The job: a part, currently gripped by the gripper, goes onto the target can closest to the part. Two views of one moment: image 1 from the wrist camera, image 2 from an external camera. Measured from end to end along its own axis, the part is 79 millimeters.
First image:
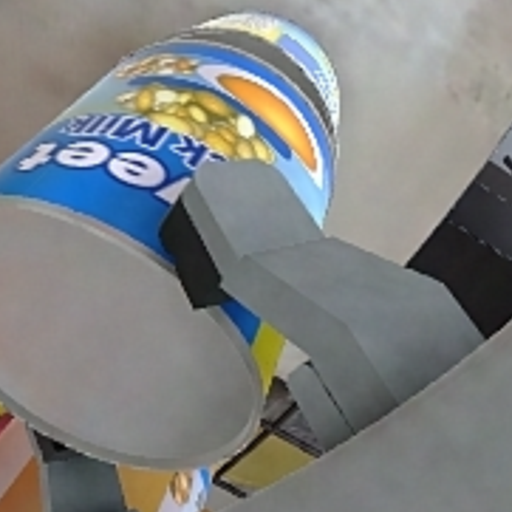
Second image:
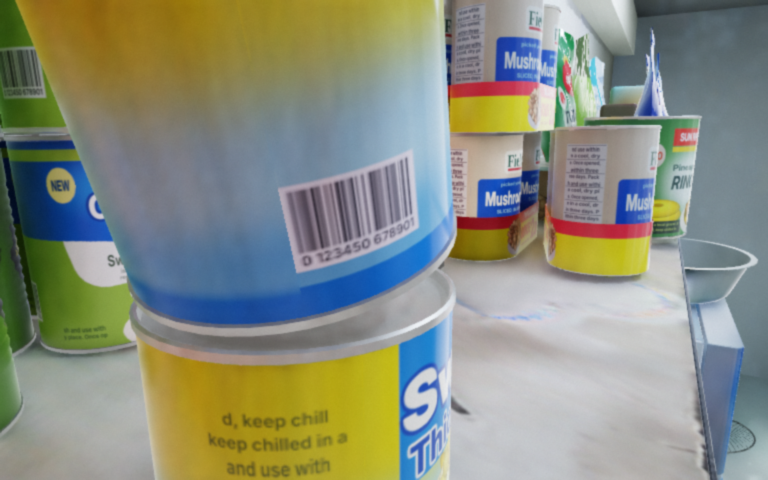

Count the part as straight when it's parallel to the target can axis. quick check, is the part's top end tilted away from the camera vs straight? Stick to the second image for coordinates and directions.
no

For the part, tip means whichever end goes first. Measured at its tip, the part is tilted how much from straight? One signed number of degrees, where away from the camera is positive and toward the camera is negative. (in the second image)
+13.3°

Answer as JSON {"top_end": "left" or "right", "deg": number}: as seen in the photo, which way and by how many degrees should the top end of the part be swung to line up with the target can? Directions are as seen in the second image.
{"top_end": "right", "deg": 7.7}

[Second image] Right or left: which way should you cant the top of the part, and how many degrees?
Right, 7.7 degrees

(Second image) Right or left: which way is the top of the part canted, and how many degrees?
Left, 7.7 degrees
